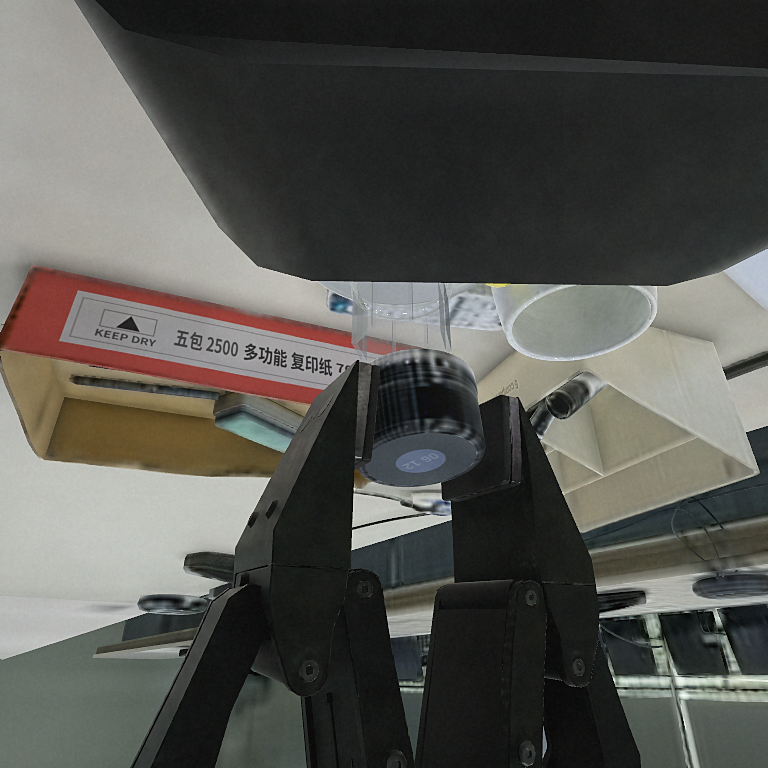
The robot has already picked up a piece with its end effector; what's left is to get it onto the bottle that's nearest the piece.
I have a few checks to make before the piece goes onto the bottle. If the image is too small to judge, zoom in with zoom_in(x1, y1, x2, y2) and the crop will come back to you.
zoom_in(300, 270, 580, 550)
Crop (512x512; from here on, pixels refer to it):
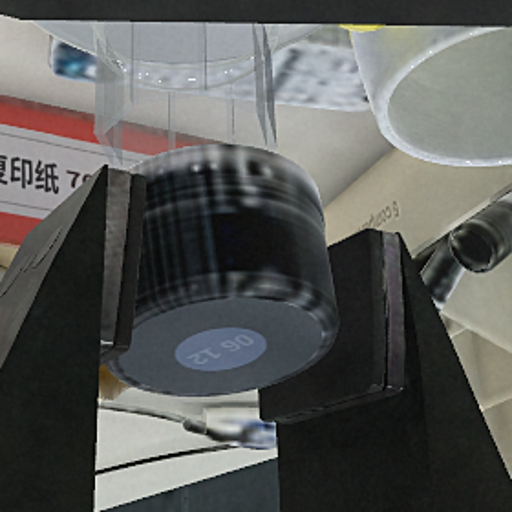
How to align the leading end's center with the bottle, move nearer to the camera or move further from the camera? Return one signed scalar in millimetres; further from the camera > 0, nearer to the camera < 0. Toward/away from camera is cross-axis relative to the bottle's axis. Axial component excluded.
1.9
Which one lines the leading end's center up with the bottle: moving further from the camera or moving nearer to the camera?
Further
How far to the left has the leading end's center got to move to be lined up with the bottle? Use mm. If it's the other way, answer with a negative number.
1.9
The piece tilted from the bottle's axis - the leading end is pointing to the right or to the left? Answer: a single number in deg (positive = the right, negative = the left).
-5
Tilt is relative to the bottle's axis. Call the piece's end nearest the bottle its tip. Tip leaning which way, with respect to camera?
Away from the camera.
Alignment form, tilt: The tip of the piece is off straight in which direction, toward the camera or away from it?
The tip is off straight by 7° away from the camera.
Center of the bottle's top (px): (186, 141)
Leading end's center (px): (201, 215)
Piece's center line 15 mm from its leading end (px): (215, 312)
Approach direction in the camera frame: [0.00, -0.89, 0.46]
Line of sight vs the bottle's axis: 59°
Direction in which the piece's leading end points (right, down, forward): [-0.09, -0.82, 0.57]
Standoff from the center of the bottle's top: 12.9 mm
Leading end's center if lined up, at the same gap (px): (187, 222)
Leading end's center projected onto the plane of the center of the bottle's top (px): (199, 134)
